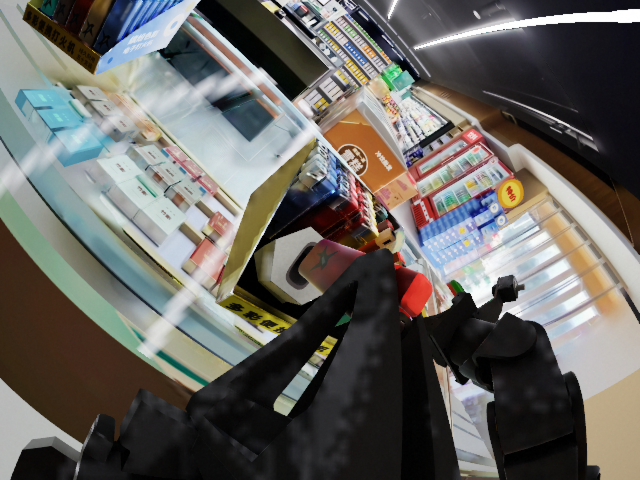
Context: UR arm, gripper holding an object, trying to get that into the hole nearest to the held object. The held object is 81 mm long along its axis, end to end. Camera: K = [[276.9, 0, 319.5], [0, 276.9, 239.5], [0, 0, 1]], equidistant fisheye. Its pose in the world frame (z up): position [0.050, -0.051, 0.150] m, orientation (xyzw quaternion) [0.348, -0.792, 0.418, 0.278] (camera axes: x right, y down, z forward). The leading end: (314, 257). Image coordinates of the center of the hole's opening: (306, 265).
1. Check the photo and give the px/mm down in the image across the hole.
1.6
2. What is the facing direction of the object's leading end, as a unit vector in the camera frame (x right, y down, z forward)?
[-0.35, -0.14, 0.93]
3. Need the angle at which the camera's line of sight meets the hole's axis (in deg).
21
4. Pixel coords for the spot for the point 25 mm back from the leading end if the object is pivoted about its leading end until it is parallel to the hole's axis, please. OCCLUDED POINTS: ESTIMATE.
(335, 253)
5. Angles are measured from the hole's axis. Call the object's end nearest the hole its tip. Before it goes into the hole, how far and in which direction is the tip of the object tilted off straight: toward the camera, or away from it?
5° away from the camera
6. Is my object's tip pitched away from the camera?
Yes.
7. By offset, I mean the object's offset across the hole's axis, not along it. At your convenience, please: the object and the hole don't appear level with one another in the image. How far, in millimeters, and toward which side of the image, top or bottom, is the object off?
Toward the top, 3.5 mm
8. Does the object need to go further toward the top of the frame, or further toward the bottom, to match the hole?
Further toward the bottom
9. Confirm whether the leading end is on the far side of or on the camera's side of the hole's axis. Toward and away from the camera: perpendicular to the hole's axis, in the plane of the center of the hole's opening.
camera's side
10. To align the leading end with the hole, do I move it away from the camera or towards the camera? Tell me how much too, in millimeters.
2.7 mm away
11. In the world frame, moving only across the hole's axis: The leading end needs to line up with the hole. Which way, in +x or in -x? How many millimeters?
4.4 mm -x
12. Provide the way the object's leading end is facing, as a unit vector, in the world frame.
[0.18, -0.74, -0.65]
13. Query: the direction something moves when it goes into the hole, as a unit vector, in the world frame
[0.00, -0.60, -0.80]
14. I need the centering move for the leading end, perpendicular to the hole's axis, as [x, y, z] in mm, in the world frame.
[-4.4, -0.4, 0.3]
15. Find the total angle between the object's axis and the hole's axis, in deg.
16
